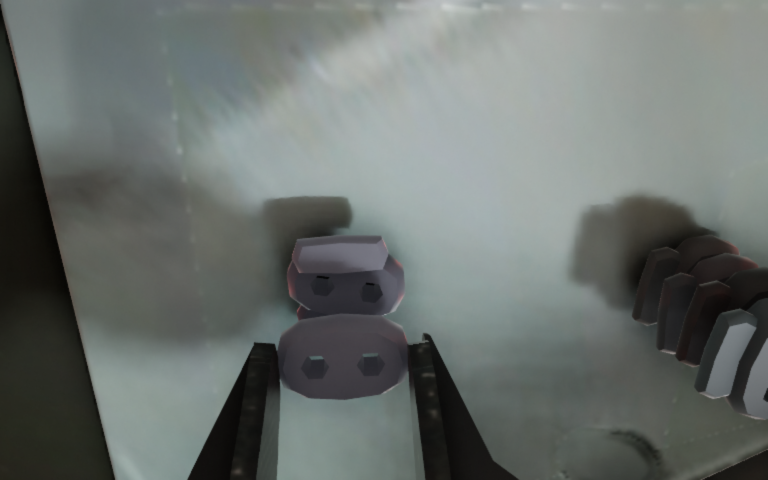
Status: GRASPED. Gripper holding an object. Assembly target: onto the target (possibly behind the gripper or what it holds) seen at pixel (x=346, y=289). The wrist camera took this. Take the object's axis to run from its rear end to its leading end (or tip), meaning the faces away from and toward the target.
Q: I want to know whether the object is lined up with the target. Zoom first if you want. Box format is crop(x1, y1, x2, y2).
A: crop(240, 210, 420, 390)
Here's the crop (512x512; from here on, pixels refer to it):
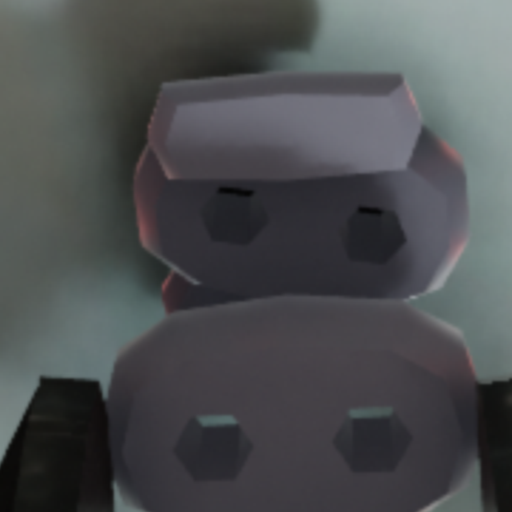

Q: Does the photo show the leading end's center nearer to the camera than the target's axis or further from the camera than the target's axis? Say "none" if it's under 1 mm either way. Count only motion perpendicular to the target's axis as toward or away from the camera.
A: Further

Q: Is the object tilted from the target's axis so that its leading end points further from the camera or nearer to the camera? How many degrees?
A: 8° further

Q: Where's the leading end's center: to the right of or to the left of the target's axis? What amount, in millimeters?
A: 0.5 mm left

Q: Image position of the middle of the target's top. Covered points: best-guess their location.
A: [303, 227]

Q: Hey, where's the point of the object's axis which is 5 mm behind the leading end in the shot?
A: [293, 427]

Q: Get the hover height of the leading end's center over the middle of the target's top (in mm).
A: 10.9

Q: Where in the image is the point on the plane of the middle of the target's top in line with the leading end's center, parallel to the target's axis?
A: [295, 299]
